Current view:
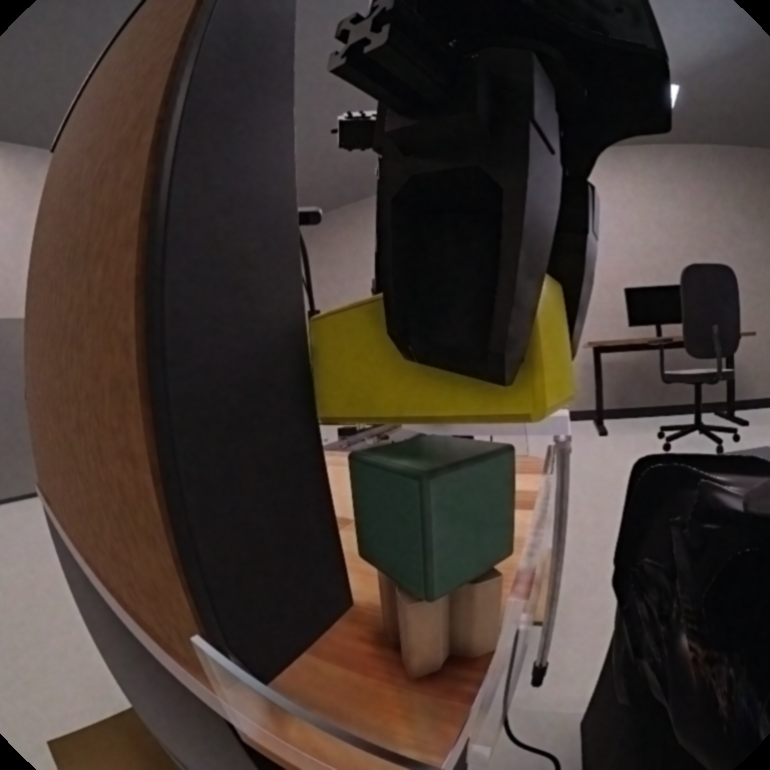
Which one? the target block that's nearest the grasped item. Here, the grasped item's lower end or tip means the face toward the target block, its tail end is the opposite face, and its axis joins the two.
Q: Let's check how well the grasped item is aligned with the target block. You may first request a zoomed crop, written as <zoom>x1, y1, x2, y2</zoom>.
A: <zoom>300, 240, 680, 620</zoom>
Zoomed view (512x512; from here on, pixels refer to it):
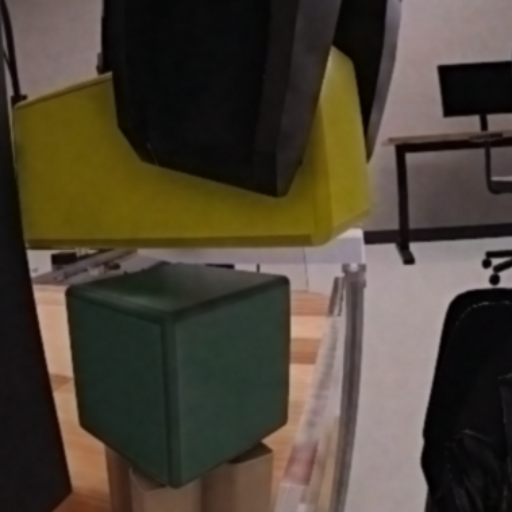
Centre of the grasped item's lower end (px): [188, 237]
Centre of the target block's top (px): [175, 281]
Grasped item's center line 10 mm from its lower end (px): [182, 181]
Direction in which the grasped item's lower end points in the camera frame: [0.10, 0.99, 0.01]

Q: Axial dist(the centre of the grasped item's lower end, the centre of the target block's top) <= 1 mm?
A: No
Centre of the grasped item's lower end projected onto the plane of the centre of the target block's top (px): [190, 276]
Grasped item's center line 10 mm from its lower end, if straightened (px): [184, 181]

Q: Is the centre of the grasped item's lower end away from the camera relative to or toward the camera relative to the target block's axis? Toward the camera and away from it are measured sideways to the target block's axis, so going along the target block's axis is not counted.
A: Away

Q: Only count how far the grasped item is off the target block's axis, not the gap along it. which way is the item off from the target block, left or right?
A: right

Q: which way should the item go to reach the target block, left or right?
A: left

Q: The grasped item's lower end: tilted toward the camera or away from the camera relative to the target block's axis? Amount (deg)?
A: Toward, 1°

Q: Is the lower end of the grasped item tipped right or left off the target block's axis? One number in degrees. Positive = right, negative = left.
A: 1

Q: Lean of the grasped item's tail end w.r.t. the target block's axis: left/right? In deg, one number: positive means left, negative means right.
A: 1

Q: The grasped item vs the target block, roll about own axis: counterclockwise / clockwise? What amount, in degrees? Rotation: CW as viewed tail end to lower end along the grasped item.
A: Counterclockwise, 14°

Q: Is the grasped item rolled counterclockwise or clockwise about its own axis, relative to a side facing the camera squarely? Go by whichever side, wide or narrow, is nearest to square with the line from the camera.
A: Clockwise
